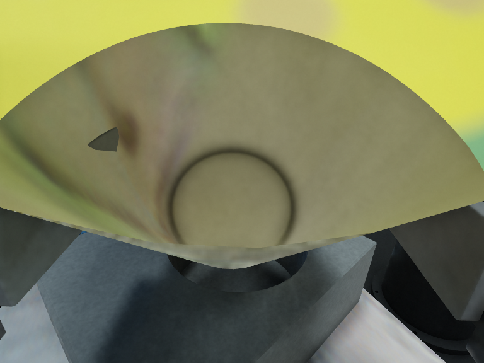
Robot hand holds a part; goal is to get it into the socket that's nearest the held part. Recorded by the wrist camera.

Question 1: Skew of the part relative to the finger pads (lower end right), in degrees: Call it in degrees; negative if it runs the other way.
-3

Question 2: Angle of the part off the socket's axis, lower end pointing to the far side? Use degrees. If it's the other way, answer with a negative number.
38

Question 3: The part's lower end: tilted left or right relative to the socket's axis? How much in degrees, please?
0°
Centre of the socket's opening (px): [237, 236]
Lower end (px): [231, 203]
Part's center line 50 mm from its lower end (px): [232, 139]
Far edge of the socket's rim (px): [237, 200]
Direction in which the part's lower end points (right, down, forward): [-0.04, 0.42, 0.91]
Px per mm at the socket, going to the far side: 1.4
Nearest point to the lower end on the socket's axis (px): [238, 204]
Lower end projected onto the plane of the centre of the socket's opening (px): [231, 236]
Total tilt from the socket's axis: 38°
